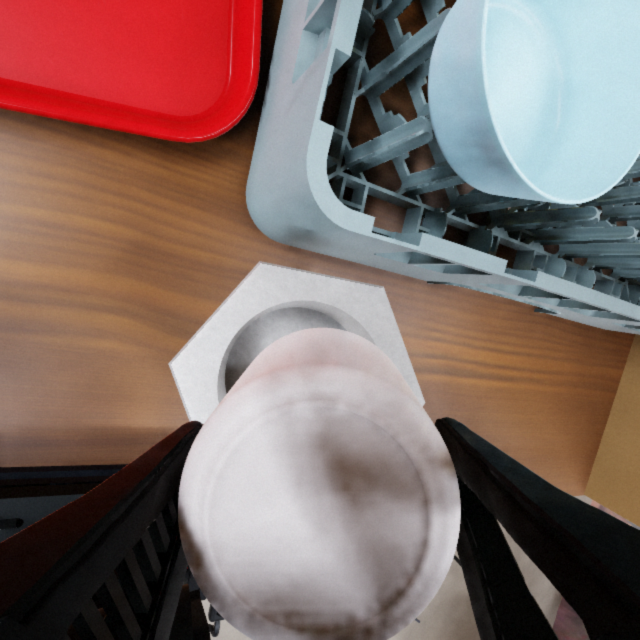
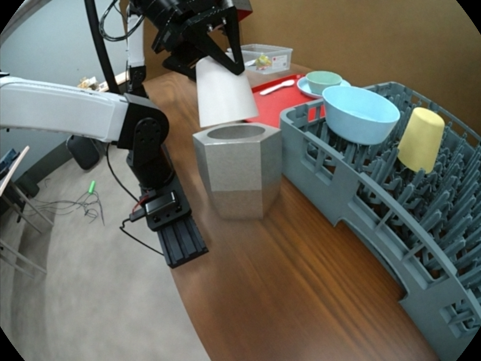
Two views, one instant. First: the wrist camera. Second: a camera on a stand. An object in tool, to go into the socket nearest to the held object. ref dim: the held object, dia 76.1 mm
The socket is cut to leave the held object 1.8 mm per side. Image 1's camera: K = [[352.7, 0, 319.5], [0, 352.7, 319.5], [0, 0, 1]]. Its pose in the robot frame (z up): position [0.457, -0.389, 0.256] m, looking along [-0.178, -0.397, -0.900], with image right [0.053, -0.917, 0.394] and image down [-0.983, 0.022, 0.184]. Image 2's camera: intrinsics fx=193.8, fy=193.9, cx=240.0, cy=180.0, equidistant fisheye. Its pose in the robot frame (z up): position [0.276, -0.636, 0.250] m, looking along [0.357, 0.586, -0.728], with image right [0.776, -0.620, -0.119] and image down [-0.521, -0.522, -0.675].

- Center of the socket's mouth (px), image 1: [304, 384]
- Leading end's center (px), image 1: [322, 416]
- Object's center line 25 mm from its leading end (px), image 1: [321, 432]
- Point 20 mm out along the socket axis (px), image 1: [310, 390]
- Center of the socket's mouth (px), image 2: [236, 131]
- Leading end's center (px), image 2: [229, 121]
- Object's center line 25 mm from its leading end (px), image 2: [226, 102]
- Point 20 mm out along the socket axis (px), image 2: [234, 116]
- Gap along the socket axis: 16.0 mm
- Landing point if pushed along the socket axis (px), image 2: [231, 133]
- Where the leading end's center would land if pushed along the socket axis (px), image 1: [316, 409]
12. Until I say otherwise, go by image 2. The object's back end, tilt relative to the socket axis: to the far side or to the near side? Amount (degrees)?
9° to the far side
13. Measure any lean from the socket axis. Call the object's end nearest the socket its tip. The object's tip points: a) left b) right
b
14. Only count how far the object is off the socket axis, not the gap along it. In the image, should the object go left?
No
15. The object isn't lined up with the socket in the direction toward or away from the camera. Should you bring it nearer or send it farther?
Farther
